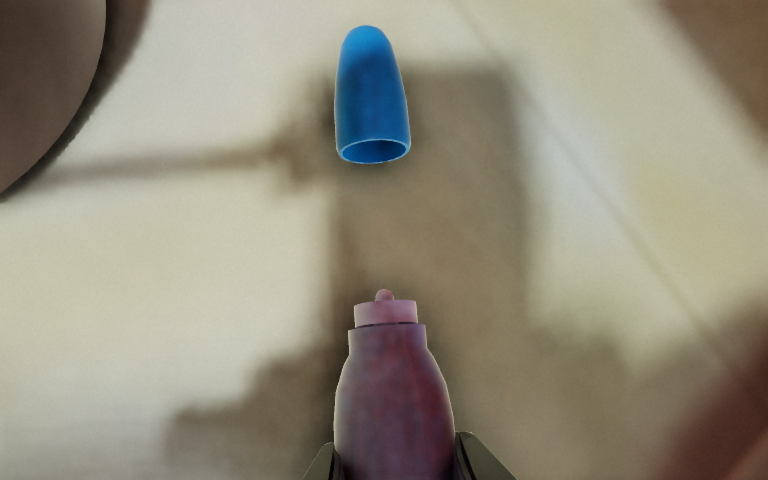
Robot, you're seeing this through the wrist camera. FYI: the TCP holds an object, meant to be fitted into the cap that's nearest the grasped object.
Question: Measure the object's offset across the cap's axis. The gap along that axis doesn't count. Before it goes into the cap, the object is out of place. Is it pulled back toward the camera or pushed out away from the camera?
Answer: Pulled back
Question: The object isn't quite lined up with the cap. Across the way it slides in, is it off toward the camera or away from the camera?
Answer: toward
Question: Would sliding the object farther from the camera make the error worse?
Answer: No
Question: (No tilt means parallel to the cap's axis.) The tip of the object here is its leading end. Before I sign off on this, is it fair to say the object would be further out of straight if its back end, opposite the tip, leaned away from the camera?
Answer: No
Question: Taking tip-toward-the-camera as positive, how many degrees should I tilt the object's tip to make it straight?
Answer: 6 degrees
